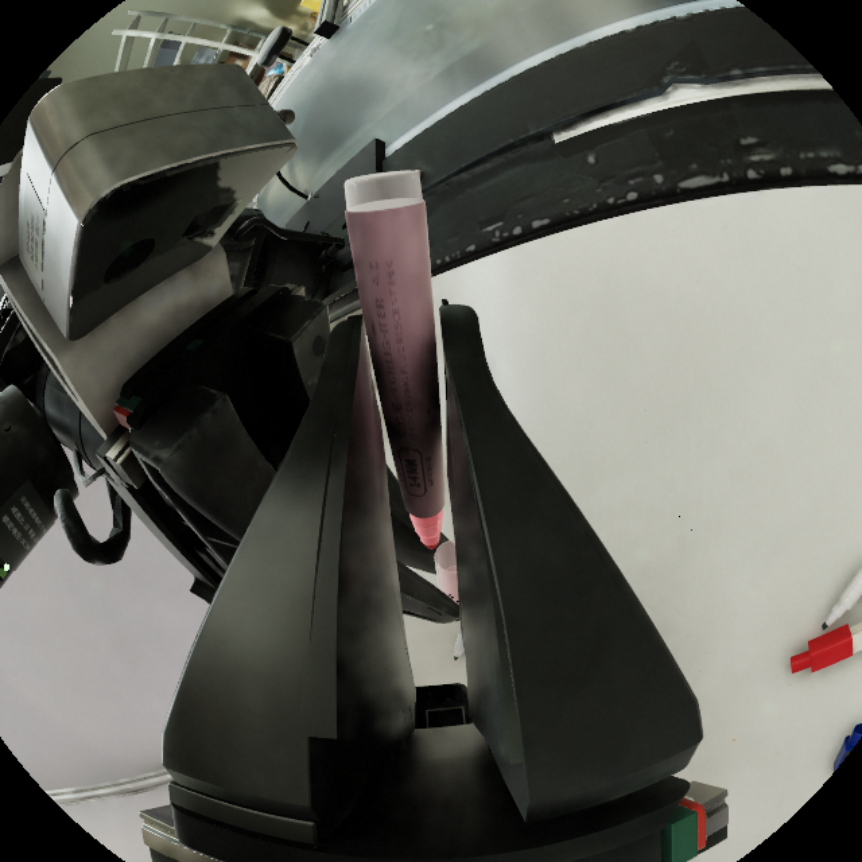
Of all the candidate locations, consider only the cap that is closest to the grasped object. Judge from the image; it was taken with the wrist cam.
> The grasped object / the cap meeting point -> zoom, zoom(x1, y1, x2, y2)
zoom(350, 480, 490, 620)
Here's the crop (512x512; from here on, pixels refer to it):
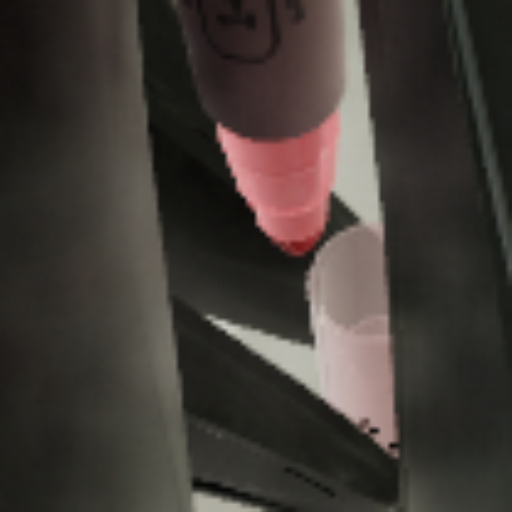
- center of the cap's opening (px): x=378, y=281
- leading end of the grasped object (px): x=295, y=247
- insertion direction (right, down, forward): [0.07, 0.72, 0.69]
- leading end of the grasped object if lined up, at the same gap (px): x=378, y=277
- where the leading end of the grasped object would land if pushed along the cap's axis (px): x=296, y=252
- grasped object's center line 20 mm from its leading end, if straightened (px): x=276, y=128
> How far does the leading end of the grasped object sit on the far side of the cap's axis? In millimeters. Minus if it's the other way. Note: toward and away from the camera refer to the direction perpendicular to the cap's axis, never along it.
3.9
